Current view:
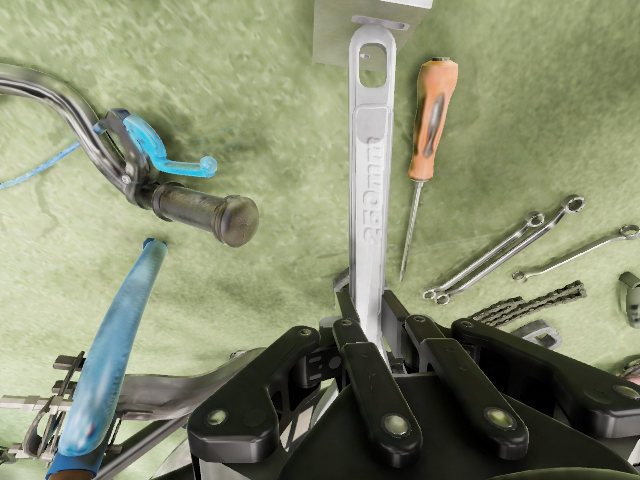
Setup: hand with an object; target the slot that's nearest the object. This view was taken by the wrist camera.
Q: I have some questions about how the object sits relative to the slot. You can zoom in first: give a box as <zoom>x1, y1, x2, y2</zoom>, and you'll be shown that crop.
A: <zoom>210, 0, 470, 260</zoom>
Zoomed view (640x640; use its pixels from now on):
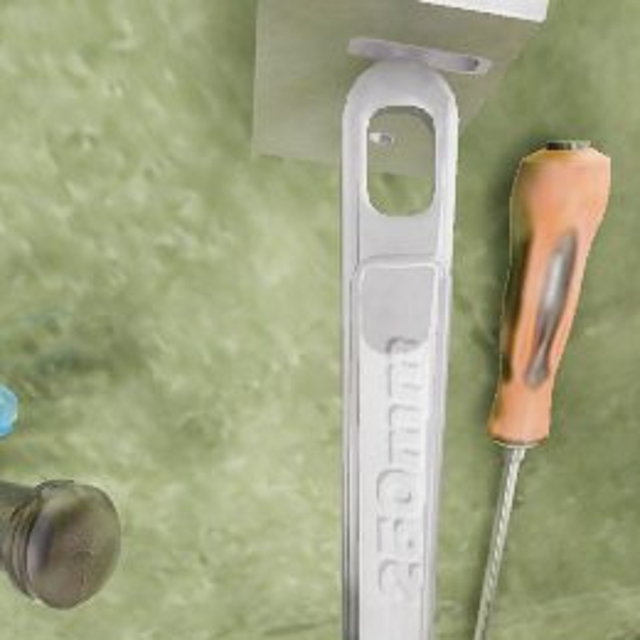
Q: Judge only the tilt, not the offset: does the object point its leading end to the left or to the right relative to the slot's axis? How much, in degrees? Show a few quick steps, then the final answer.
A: Leading end at (400, 61)
50 mm back along its center line: (393, 313)
If it were straight, that would be at (364, 315)
The difference has a component of 28.9 px to the right
At about 4.56 px/mm, that's 28.9 / 4.56 = 6.3 mm
Its rear end leans asin(6.3 / 50) = 7° that way, so its leading end points to the left
Final answer: left, 7 degrees
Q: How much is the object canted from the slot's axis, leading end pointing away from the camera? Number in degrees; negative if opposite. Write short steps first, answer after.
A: If it were straight, the object would be seen about 64° from end-on
It's seen about 61° from end-on
Its rear end leans 64 - 61 = 3° nearer to the camera, so its leading end points further from the camera
Final answer: 3
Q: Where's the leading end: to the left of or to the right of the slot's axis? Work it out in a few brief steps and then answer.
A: Leading end at (400, 61), slot at (419, 56)
Gap along the axis ≈ 4.2 mm
Pushed straight in, it lands at (403, 38)
Its miss has a component of 18.8 px to the left
Scale that way ≈ 4.78 px/mm
Offset = 18.8 / 4.78 = 3.9 mm
Final answer: left
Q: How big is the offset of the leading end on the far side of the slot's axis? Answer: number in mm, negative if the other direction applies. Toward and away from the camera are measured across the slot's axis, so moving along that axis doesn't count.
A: -6.4
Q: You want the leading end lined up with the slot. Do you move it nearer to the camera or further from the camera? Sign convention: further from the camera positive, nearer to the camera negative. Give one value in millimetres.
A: 6.4
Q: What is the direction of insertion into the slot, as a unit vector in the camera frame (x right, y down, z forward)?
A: [0.12, -0.97, -0.21]
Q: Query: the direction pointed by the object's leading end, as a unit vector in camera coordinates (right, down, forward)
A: [0.00, -0.99, -0.14]
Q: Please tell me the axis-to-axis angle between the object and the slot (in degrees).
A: 8 degrees
